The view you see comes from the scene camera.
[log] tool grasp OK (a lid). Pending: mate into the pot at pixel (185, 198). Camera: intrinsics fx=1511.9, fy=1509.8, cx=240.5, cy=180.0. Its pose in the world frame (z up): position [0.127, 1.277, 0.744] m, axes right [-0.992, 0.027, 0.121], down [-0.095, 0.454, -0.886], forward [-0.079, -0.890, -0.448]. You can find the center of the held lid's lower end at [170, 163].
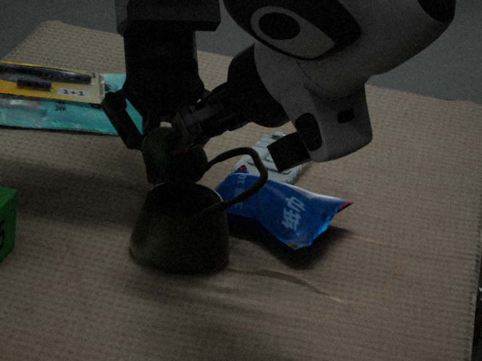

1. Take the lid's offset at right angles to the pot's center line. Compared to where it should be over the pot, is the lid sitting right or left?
left

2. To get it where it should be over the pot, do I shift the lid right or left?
right

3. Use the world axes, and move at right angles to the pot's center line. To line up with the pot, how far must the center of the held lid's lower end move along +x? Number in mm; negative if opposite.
-19

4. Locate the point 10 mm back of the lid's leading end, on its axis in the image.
[174, 156]

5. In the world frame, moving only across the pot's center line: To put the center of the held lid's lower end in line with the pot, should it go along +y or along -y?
-y

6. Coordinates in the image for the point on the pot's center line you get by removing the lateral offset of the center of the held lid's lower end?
[190, 158]

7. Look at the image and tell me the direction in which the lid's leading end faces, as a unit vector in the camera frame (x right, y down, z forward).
[-0.43, 0.62, 0.65]

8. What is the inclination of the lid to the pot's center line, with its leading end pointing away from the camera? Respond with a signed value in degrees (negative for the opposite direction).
18

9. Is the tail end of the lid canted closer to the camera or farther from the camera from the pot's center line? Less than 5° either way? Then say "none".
closer

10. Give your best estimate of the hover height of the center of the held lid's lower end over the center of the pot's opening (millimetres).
43

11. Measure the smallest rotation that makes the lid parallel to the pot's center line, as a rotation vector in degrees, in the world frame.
[18, 19, 0]

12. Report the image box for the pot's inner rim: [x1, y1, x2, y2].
[150, 181, 220, 215]

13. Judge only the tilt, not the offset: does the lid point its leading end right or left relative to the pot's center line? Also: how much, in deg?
19° left

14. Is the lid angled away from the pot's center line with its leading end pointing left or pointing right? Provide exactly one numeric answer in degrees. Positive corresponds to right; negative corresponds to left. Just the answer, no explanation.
-19

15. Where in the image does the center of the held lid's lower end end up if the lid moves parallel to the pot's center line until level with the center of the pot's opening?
[165, 202]

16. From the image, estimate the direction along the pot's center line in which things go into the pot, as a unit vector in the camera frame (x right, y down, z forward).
[-0.12, 0.89, 0.45]

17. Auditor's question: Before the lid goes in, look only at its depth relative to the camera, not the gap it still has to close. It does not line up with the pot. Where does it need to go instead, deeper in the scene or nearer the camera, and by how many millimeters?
Deeper in the scene, 15 mm

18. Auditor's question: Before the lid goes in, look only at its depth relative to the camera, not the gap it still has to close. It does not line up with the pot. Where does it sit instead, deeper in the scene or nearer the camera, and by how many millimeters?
Nearer the camera, 15 mm
